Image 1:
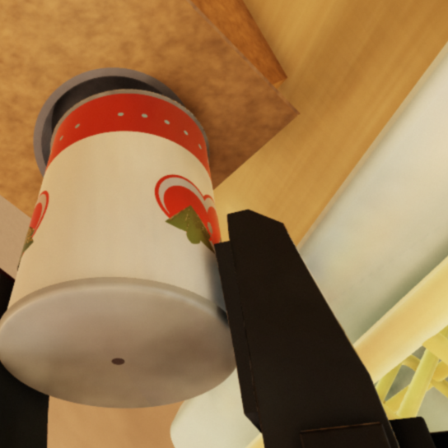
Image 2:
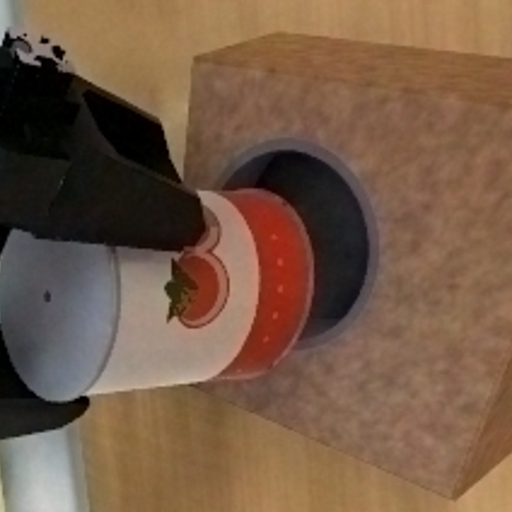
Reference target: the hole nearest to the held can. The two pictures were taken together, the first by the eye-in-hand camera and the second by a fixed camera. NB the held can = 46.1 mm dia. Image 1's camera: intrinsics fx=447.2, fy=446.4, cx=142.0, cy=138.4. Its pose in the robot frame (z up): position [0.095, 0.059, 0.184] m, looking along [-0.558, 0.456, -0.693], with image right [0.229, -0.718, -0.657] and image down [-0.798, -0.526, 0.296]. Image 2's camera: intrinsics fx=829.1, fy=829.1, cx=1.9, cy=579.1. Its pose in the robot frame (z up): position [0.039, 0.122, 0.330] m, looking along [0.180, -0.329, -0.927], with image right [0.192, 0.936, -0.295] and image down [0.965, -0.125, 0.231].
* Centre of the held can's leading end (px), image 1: [129, 156]
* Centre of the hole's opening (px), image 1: [114, 147]
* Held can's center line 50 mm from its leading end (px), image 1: [120, 314]
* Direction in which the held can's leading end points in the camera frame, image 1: [0.02, -0.62, 0.79]
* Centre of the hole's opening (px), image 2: [282, 250]
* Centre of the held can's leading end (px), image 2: [240, 287]
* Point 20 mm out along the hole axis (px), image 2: [233, 275]
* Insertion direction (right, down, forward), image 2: [0.75, -0.48, 0.45]
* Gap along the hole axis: 14 mm
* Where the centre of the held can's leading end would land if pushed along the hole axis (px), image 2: [273, 271]
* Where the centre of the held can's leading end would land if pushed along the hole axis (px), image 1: [130, 139]
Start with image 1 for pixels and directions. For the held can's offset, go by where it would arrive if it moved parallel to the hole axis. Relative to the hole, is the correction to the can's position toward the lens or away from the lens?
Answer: Away from the lens
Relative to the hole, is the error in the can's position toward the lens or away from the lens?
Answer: Toward the lens
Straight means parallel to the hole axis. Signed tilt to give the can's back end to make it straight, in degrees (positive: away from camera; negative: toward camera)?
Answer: -17°
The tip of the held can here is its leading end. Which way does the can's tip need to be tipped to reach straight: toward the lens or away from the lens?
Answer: Away from the lens, by 17°.
